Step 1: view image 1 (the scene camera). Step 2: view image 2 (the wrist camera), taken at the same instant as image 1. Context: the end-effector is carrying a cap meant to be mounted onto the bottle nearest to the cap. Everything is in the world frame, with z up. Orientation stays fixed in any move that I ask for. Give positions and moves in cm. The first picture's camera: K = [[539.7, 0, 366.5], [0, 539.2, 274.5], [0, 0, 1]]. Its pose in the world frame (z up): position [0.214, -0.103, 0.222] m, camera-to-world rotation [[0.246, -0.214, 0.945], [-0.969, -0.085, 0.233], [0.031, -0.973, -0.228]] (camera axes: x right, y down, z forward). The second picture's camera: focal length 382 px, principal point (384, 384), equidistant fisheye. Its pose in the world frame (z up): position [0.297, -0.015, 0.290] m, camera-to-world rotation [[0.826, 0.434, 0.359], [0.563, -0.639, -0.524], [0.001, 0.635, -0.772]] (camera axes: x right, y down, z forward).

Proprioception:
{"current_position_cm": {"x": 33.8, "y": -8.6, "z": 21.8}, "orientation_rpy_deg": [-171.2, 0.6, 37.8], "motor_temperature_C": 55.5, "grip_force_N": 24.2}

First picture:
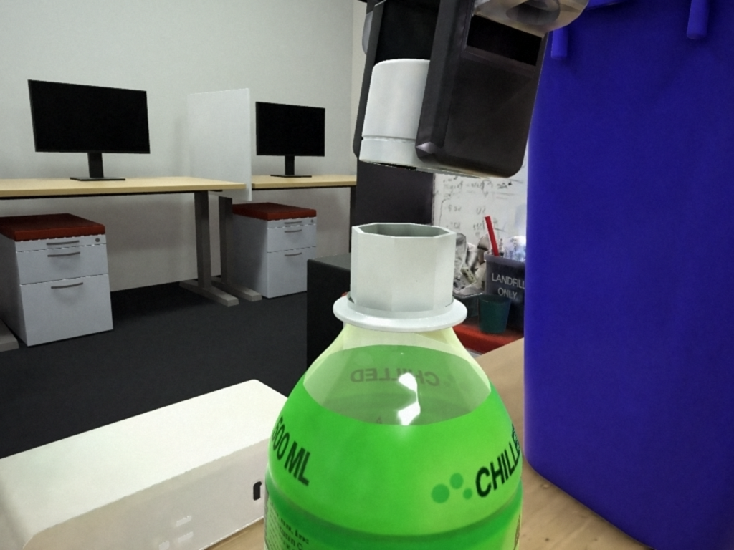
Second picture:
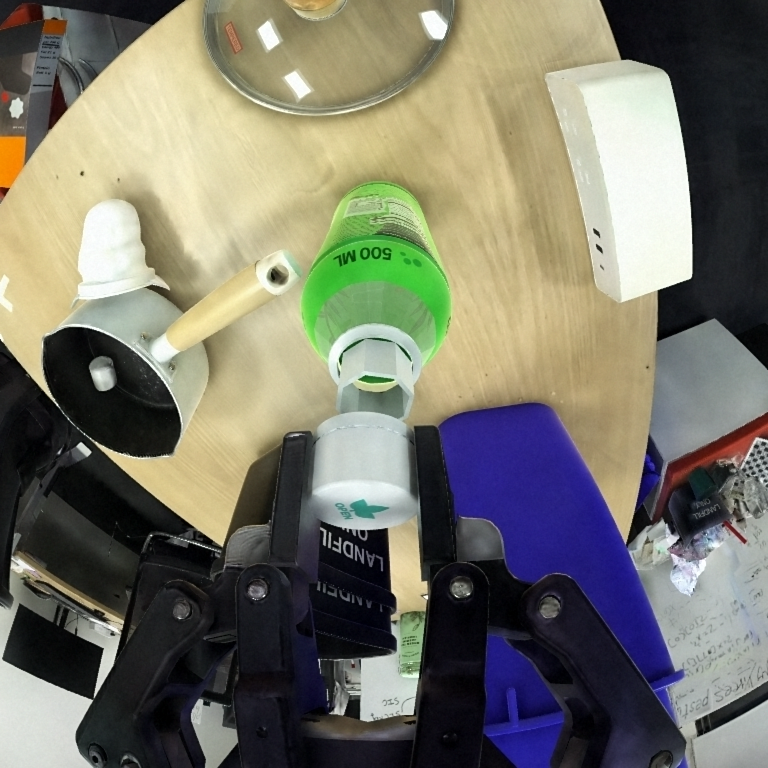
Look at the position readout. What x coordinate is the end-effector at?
33.8

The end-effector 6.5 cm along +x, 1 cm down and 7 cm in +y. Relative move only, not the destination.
{"x": 6.5, "y": 7.0, "z": -1.0}
